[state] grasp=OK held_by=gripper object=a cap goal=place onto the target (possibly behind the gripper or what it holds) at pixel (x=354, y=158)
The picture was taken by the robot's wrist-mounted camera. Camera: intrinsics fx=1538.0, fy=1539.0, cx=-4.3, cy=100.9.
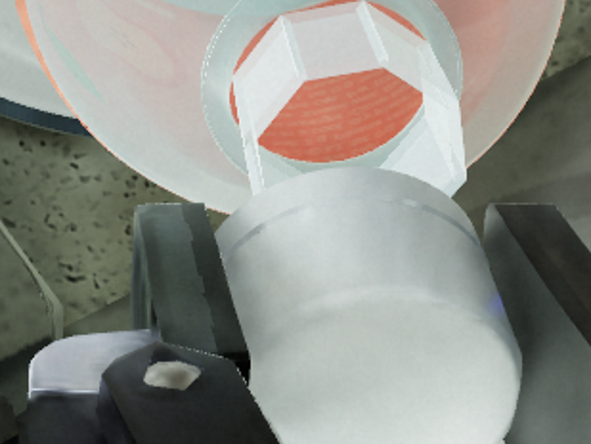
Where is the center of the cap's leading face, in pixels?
(337, 277)

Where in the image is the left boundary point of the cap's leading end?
(201, 312)

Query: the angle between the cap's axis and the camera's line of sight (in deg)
41.8

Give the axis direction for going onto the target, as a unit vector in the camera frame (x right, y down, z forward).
[0.06, -0.42, 0.91]

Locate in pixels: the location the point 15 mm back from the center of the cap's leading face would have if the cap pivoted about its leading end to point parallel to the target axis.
(358, 354)

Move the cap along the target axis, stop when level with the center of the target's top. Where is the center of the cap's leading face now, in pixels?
(325, 231)

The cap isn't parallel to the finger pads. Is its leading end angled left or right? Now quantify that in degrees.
0.7° left

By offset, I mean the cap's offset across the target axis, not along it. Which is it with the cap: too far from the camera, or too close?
Too far from the camera, 8.2 mm.

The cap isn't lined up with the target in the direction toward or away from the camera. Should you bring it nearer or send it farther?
Nearer

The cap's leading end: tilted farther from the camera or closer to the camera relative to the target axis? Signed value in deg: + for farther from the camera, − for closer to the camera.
-9.7

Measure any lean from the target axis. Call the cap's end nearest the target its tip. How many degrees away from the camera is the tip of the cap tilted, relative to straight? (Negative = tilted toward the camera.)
-9.7°
